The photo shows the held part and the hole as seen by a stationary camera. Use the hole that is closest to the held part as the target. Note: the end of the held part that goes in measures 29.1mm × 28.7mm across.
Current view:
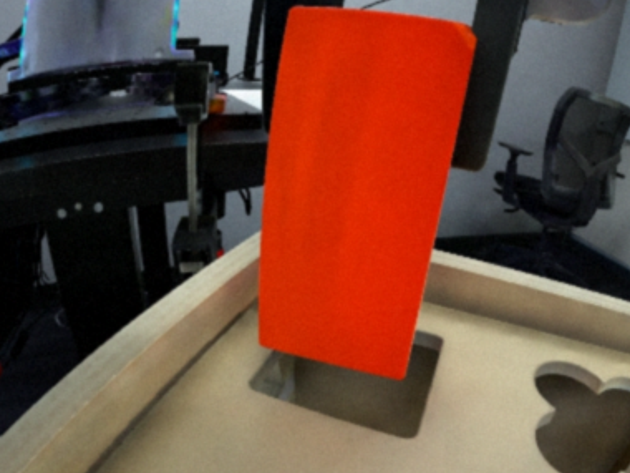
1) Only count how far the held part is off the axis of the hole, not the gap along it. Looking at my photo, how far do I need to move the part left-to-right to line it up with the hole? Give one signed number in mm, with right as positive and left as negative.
+2.5 mm
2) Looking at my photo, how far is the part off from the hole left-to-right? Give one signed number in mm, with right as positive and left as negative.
-2.5 mm
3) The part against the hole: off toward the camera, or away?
away
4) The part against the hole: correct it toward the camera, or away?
toward the camera
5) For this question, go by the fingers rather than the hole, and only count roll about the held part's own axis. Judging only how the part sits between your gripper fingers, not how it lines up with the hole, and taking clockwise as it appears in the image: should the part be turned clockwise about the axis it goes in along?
Yes
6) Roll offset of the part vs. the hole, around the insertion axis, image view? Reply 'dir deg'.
ccw 5.0
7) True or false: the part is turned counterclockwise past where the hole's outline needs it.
True
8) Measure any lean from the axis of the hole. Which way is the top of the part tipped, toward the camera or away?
away
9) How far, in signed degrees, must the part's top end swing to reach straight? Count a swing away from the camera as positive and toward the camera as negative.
-4.8°
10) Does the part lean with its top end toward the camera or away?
away
